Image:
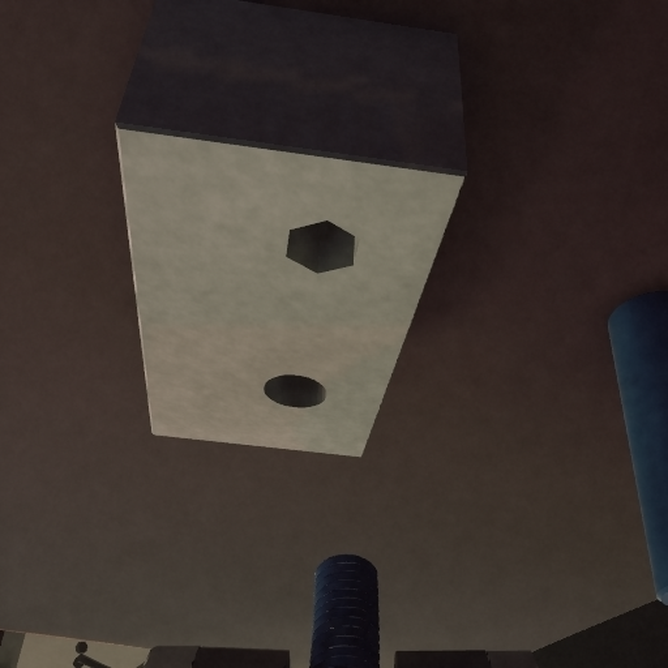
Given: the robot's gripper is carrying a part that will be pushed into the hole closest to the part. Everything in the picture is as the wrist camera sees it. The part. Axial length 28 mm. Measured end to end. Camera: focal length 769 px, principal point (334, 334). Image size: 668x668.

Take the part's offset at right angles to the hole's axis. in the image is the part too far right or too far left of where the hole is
too far right
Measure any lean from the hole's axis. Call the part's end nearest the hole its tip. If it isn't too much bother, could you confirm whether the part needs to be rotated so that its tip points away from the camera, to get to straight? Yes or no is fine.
No
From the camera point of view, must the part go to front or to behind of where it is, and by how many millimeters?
To behind, 2.9 mm
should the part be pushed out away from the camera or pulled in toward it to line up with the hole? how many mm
pushed out away from the camera, 2.9 mm
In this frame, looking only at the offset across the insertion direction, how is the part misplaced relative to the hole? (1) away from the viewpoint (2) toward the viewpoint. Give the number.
2
